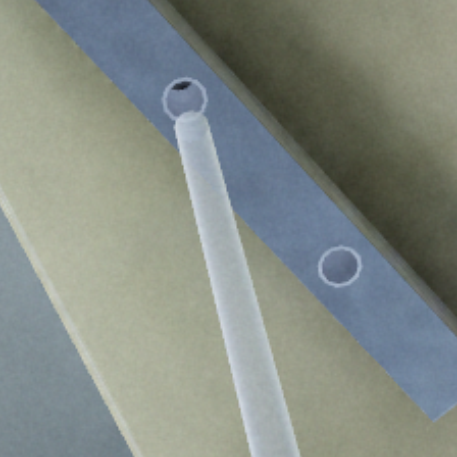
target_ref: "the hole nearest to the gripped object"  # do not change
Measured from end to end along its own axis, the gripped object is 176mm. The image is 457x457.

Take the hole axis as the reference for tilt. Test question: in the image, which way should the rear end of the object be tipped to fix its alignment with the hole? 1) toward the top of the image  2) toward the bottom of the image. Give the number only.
1
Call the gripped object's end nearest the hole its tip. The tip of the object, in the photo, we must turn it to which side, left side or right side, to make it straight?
right
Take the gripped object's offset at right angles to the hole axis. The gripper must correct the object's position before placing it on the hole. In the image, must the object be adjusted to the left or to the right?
To the left
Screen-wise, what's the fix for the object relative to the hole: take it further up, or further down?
Take it further up on the screen.
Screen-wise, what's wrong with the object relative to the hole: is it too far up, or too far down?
It's too far down on the screen.
